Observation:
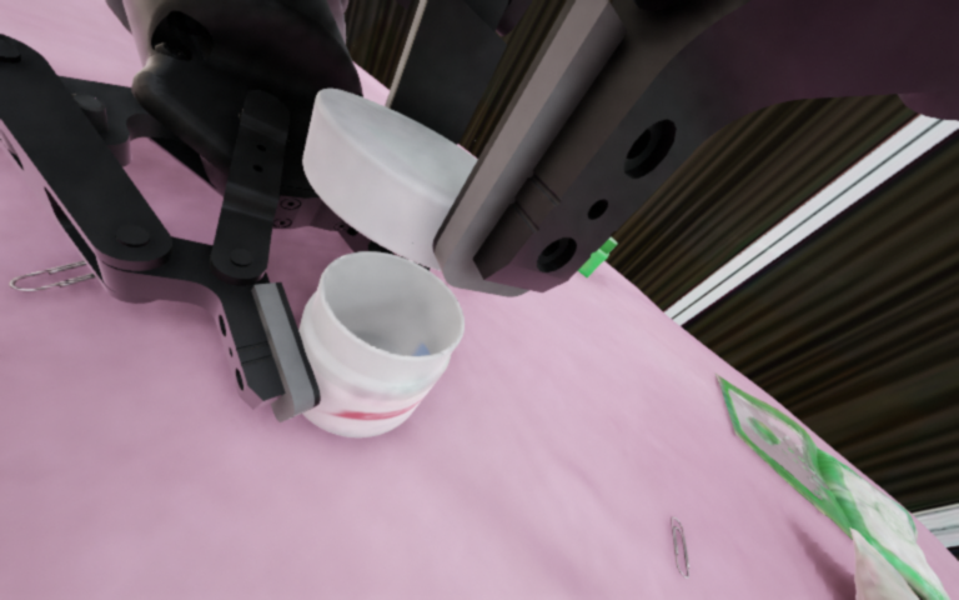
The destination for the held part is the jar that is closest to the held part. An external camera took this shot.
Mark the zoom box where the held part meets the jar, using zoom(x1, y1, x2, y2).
zoom(200, 10, 600, 410)
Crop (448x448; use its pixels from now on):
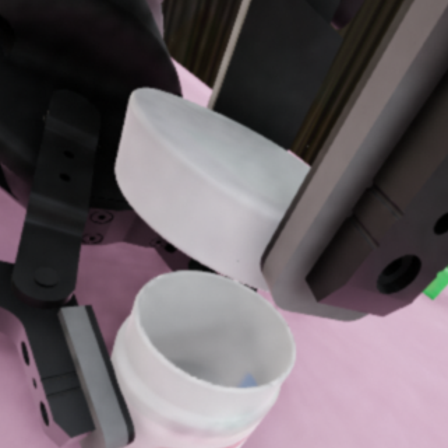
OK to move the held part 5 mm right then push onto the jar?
Yes. It's already straight, so go ahead.
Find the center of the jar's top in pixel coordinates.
(226, 322)
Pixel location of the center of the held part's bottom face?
(251, 222)
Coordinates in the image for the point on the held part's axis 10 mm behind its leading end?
(270, 182)
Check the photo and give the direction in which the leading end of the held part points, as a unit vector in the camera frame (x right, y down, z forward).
[-0.51, 0.69, 0.52]
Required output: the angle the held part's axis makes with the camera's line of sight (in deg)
68.5
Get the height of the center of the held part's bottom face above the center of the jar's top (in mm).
29
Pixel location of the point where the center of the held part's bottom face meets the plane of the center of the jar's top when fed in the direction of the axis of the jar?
(209, 311)
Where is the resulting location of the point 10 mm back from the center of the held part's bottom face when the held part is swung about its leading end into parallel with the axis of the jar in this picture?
(270, 182)
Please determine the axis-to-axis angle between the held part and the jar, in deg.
0.8
